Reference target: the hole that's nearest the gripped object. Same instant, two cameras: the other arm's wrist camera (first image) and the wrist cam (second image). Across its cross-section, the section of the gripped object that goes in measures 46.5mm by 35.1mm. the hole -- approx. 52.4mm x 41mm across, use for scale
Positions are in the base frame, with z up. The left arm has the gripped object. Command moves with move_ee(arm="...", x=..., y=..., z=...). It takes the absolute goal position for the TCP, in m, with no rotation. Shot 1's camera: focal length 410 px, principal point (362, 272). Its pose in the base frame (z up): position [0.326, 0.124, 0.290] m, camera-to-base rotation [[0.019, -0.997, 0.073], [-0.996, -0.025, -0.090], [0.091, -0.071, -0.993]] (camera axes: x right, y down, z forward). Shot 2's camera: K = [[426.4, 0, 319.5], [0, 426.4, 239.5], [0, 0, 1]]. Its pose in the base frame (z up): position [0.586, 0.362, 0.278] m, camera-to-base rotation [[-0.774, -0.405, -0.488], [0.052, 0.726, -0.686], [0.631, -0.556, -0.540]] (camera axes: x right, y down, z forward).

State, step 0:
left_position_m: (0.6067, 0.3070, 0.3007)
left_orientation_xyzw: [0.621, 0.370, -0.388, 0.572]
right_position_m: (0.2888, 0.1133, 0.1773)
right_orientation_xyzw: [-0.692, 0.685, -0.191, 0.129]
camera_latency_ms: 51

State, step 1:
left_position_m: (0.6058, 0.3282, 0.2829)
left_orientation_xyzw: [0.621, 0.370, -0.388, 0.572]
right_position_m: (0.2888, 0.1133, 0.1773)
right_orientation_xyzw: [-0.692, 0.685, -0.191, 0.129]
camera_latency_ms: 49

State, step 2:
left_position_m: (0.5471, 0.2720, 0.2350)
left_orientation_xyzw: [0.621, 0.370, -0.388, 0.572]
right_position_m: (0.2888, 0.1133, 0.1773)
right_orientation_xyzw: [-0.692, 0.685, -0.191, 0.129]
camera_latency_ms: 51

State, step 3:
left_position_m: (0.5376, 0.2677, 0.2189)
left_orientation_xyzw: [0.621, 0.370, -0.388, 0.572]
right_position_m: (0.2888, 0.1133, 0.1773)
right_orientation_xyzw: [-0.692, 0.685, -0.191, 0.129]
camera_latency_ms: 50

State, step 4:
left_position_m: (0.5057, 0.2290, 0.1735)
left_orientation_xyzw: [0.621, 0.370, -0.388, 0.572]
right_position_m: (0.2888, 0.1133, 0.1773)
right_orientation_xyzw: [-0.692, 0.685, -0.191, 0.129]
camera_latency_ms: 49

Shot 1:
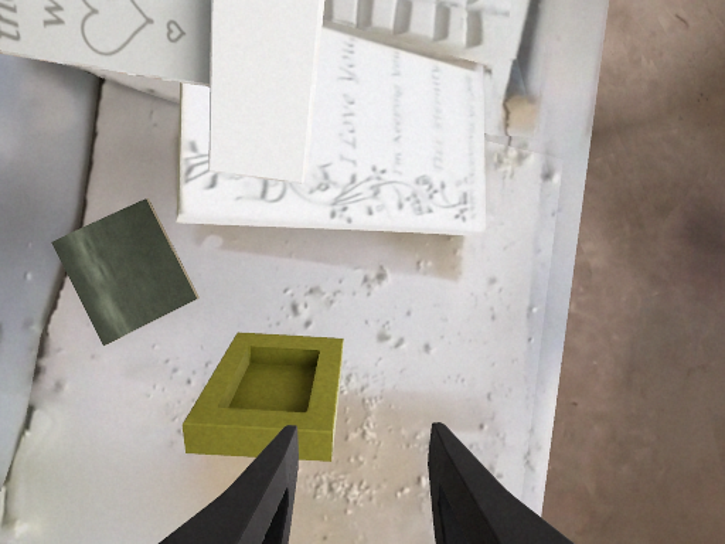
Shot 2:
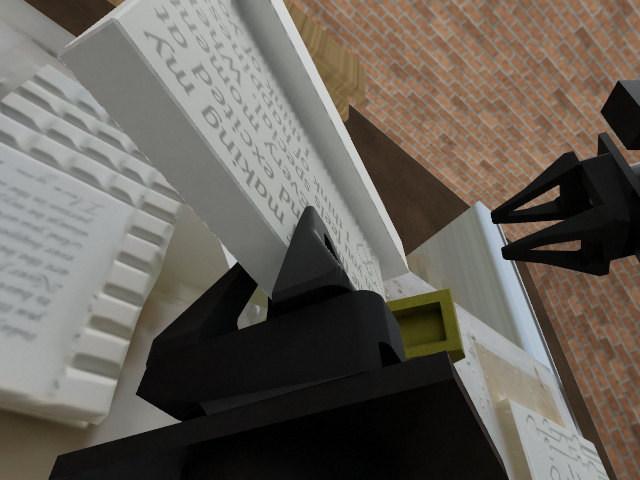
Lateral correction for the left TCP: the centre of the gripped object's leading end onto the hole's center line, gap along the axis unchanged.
move_ee(arm="left", x=0.5047, y=0.2266, z=0.1756)
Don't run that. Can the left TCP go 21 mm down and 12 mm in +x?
move_ee(arm="left", x=0.5177, y=0.2290, z=0.1525)
